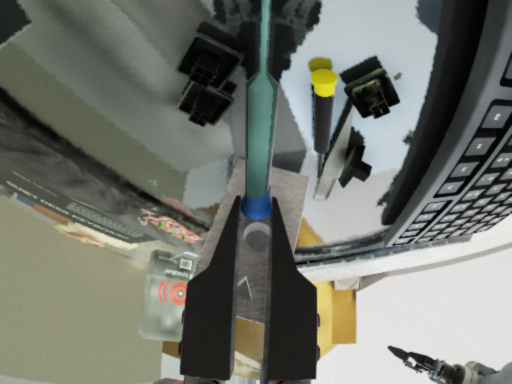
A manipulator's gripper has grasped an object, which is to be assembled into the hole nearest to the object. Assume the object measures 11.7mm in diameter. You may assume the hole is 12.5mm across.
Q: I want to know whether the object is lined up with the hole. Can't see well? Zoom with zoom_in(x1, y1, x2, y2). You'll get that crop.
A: zoom_in(140, 80, 350, 290)
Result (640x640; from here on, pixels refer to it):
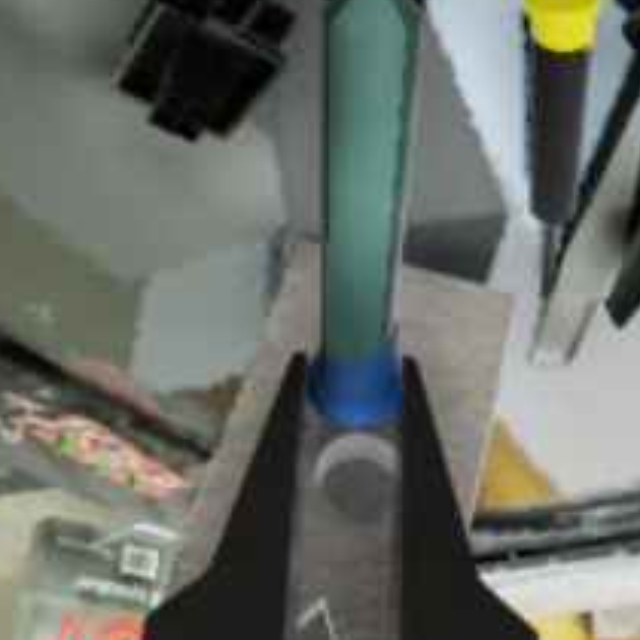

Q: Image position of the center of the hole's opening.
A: (359, 474)

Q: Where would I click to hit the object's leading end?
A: (355, 391)

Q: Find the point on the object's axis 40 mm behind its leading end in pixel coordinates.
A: (372, 85)

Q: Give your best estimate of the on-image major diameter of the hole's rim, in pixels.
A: 89 px

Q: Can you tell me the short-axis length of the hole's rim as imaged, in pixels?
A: 84 px

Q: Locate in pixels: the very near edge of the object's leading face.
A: (350, 431)

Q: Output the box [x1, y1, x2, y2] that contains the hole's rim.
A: [315, 433, 403, 517]

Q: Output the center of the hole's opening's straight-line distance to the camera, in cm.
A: 10.2 cm

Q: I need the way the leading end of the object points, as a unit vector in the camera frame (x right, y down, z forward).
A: [-0.03, 0.67, 0.74]

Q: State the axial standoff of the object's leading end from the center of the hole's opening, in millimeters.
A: 18.4 mm

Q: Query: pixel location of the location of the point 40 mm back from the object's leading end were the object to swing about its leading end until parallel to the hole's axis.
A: (374, 161)

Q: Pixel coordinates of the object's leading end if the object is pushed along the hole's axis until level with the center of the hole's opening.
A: (350, 444)

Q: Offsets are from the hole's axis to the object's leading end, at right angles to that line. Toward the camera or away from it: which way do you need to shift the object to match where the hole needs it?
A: Toward

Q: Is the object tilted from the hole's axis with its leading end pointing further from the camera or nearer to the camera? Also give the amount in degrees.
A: nearer, 14°

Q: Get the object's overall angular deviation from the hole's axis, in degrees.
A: 14°
